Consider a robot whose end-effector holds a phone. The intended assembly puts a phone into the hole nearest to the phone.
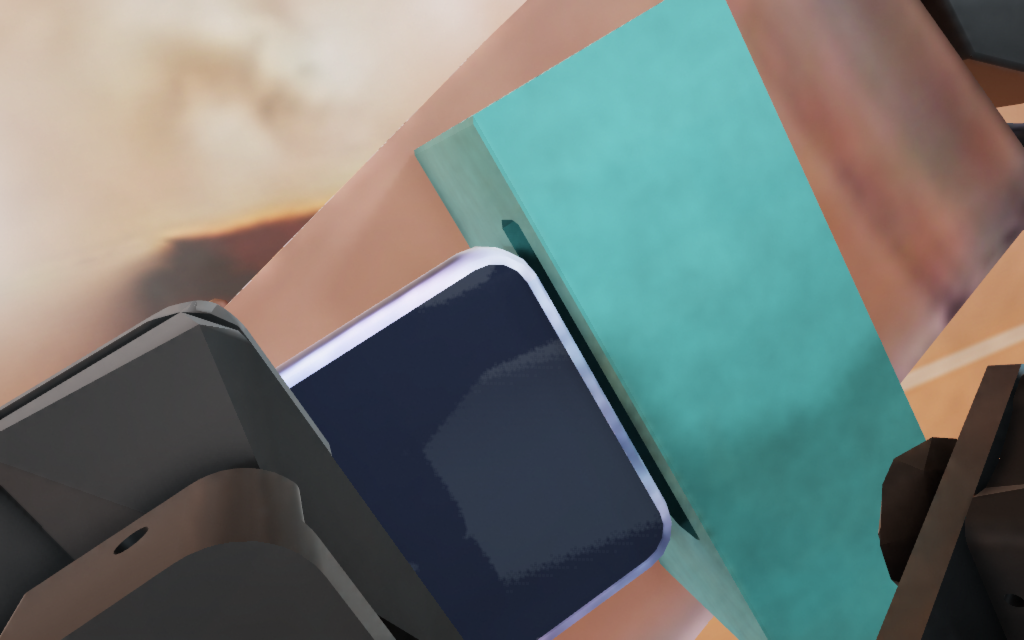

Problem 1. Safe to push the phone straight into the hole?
No. Turn the phone 2.4° counterclockwise, as seen from its back end. Then guide it straight in.
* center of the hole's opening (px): (602, 385)
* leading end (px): (597, 390)
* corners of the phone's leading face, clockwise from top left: (509, 247), (527, 252), (681, 524), (655, 502)
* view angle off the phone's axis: 79.2°
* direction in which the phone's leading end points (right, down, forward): [0.83, -0.54, 0.15]
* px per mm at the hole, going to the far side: 1.0
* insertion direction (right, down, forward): [0.82, -0.54, 0.16]
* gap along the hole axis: 0.0012 m
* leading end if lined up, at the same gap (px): (597, 389)
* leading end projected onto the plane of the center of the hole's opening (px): (602, 386)
